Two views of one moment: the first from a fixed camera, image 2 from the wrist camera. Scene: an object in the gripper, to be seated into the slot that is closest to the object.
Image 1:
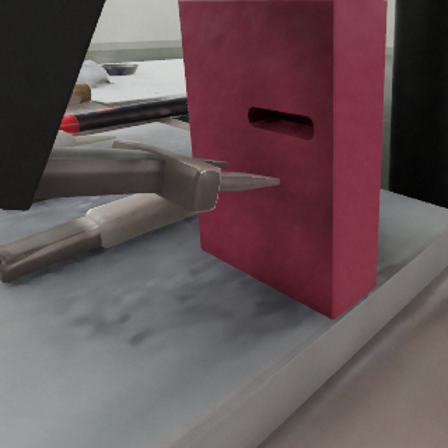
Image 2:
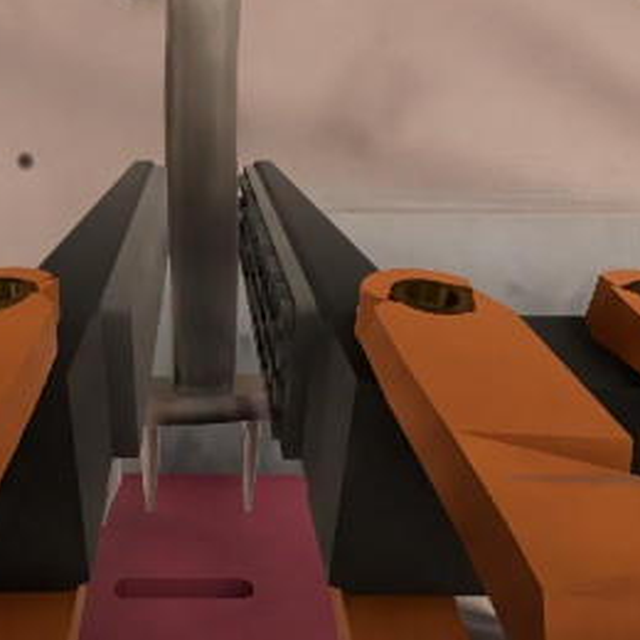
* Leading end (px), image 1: (251, 172)
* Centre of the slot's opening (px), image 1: (279, 121)
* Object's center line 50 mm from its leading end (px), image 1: (84, 174)
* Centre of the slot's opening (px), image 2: (183, 588)
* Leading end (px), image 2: (198, 510)
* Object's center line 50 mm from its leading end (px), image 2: (197, 319)
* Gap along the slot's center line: 9.6 mm
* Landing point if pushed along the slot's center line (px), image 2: (198, 550)
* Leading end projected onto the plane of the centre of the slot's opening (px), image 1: (274, 165)

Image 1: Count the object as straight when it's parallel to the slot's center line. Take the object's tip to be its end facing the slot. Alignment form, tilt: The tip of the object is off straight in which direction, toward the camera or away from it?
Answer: The tip is off straight by 6° away from the camera.

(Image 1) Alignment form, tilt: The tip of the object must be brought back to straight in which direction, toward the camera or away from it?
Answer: The tip must be brought back 6° toward the camera.

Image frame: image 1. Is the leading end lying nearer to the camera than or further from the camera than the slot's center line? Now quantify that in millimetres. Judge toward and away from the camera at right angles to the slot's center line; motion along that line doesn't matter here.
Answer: Further, 8.6 mm

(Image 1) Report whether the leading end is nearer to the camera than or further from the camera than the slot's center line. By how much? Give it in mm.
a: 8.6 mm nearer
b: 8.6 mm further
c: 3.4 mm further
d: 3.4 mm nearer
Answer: b

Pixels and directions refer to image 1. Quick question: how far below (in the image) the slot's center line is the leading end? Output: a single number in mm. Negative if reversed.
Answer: 13.2

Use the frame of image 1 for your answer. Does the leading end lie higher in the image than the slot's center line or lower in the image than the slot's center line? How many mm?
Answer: Lower, 13.2 mm

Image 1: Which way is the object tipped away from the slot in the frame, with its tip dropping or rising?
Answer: dropping

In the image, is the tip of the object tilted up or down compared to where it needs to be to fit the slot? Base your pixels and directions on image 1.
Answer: down
